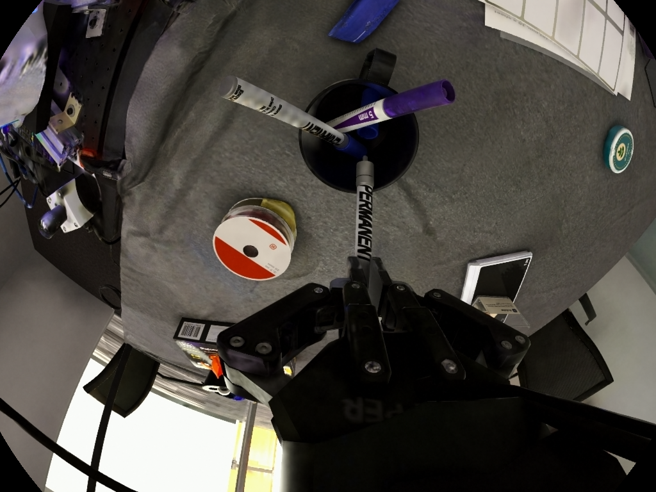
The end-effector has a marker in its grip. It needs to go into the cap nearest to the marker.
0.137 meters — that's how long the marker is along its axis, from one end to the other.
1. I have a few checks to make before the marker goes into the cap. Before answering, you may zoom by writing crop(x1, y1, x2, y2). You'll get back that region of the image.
crop(300, 110, 420, 230)
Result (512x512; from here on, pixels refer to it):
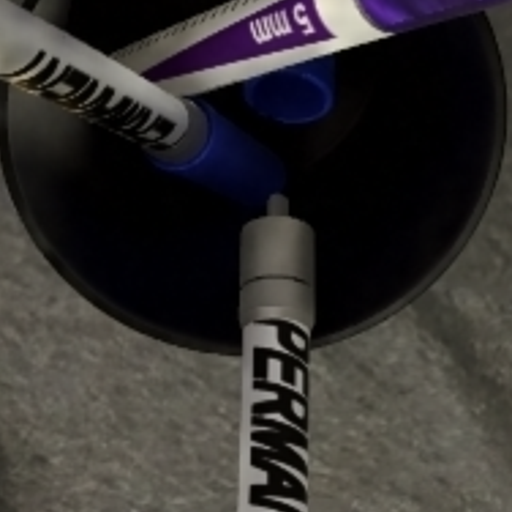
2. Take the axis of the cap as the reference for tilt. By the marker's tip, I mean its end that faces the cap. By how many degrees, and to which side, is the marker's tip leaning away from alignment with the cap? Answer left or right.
5 degrees, left
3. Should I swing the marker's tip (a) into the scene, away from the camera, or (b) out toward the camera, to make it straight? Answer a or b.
a
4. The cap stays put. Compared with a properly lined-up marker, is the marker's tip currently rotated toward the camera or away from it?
The tip is rotated 2° toward the camera.
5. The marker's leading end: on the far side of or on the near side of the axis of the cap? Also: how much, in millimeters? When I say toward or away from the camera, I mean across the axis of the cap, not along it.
near side, 0.2 mm
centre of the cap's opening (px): x=288, y=97
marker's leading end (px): x=278, y=195
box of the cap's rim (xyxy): [250, 74, 326, 119]
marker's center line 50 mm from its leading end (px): x=273, y=464
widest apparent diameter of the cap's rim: 77 px
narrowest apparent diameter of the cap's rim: 44 px
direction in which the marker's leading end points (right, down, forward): [0.06, -0.98, 0.17]
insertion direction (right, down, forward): [0.15, -0.97, 0.19]
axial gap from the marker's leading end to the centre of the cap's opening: 22.1 mm
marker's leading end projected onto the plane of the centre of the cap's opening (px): x=288, y=97
